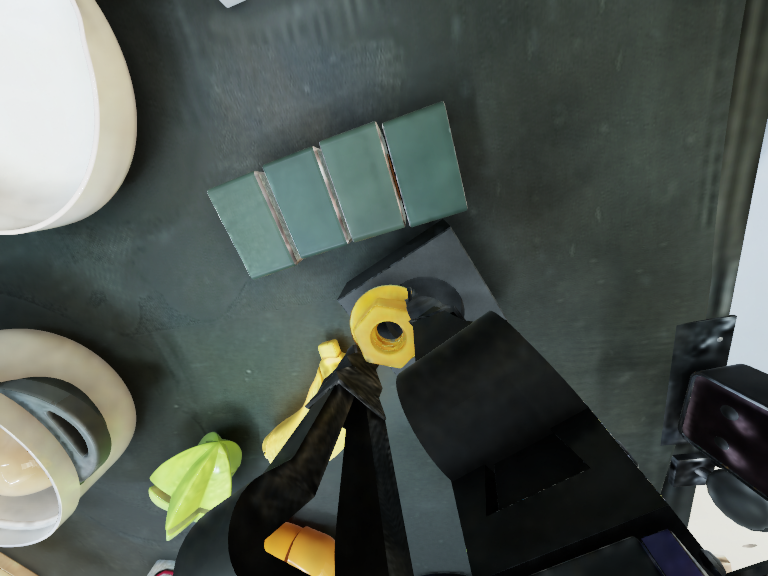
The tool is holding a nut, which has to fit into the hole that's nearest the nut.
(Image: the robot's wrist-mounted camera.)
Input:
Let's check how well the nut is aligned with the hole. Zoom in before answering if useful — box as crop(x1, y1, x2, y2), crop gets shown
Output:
crop(270, 180, 530, 440)
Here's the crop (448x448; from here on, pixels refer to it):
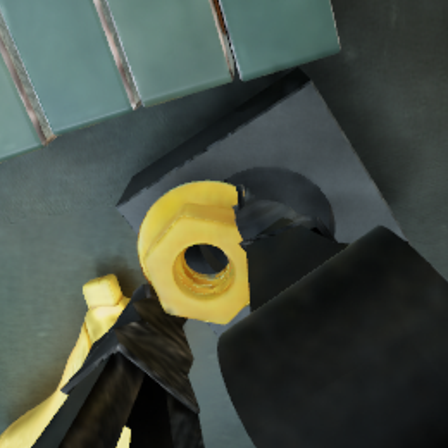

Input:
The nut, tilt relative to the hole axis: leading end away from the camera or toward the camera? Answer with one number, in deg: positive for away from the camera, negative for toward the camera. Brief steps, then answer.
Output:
Leading end at (208, 249)
10 mm back along its center line: (204, 267)
If it were straight, that would be at (206, 270)
The difference has a component of 2.7 px toward the camera
At about 3.98 px/mm, that's 2.7 / 3.98 = 0.7 mm
Its rear end leans asin(0.7 / 10) = 4° that way, so its leading end points away from the camera
So: 4

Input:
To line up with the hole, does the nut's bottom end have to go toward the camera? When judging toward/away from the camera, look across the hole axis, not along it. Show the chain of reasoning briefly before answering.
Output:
Leading end at (208, 249), hole at (265, 231)
Gap along the axis ≈ 12.5 mm
Pushed straight in, it lands at (210, 227)
Its miss has a component of 6.0 px toward the camera
Scale that way ≈ 3.45 px/mm
Offset = 6.0 / 3.45 = 1.7 mm
So: No
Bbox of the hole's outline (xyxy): [197, 167, 335, 291]
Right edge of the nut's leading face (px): (280, 248)
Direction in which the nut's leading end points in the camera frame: [0.10, -0.28, 0.95]
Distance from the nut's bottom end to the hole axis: 14.6 mm
